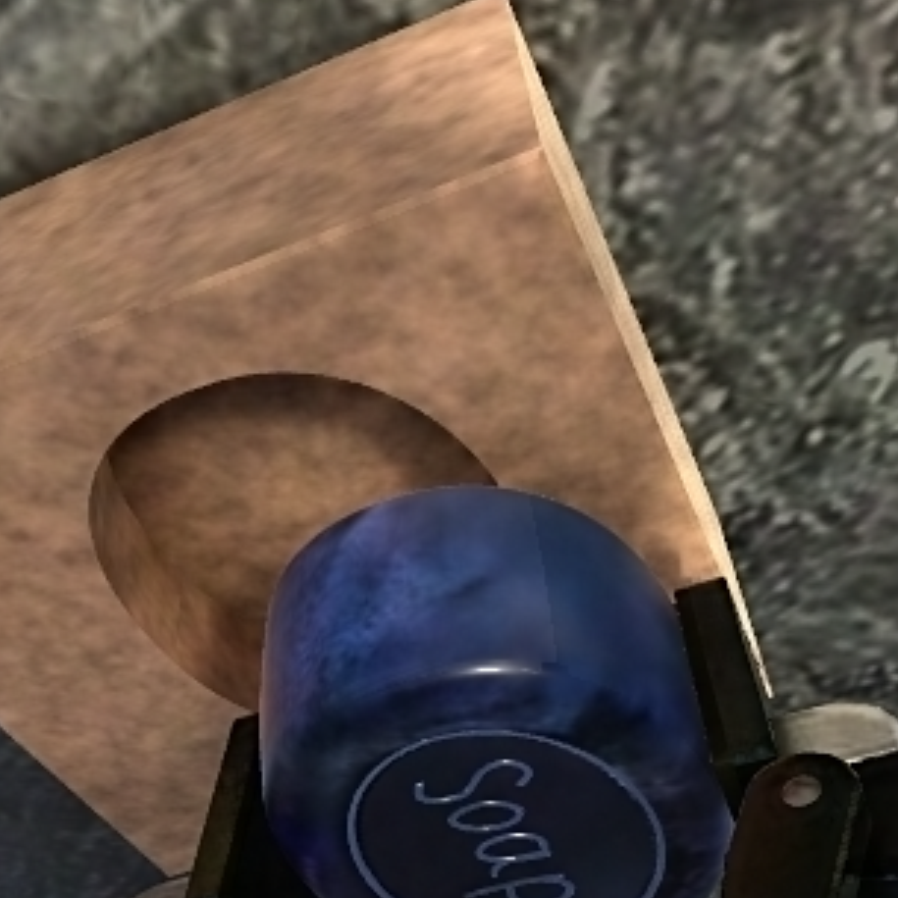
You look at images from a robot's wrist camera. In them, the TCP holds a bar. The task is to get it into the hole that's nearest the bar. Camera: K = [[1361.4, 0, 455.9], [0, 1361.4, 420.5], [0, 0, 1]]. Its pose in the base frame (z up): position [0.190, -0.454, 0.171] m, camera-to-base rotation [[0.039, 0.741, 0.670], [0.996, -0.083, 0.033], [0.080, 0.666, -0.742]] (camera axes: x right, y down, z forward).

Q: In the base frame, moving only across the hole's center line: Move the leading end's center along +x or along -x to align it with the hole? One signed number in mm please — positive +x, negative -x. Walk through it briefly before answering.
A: Move right ≈ -21.6 mm, along [0.02, 1.00, 0.00]
Move farther from the camera ≈ -4.9 mm, along [1.00, -0.02, 0.00]
x: -21.6 × 0.02 + -4.9 × 1.0 = -5.3 mm
So: -5.3
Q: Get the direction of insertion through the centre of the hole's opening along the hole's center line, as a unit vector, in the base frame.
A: [0.00, 0.00, -1.00]
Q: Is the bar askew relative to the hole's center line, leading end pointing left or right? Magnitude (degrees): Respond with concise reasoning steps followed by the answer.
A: Leading end at [487, 660]
20 mm back along its center line: [503, 786]
If it were straight, that would be at [502, 786]
The difference has a component of 0.8 px right
At about 7.88 px/mm, that's 0.8 / 7.88 = 0.1 mm
Its back end leans asin(0.1 / 20) = 0° that way
So: 0°
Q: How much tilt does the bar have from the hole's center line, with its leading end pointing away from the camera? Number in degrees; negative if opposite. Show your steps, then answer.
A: If it were straight, the bar would be seen about 52° from end-on
It's seen about 52° from end-on
Its back end leans 52 - 52 = 0°
So: 0
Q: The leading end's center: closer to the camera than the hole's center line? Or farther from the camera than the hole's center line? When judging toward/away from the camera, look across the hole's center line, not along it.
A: Farther
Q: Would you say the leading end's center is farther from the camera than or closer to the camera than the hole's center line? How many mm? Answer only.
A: Farther, 4.9 mm
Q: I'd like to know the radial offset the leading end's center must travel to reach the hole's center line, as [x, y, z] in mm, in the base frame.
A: [-5.4, -21.5, 0.0]
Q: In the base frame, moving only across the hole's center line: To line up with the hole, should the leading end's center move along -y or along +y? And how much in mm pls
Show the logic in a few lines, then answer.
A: Move right ≈ -21.6 mm, along [0.02, 1.00, 0.00]
Move farther from the camera ≈ -4.9 mm, along [1.00, -0.02, 0.00]
y: -21.6 × 1.0 + -4.9 × -0.02 = -21.5 mm
So: -y, 21.5 mm
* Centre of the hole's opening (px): [326, 575]
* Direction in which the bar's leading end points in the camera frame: [-0.09, -0.67, 0.74]
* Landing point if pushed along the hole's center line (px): [478, 587]
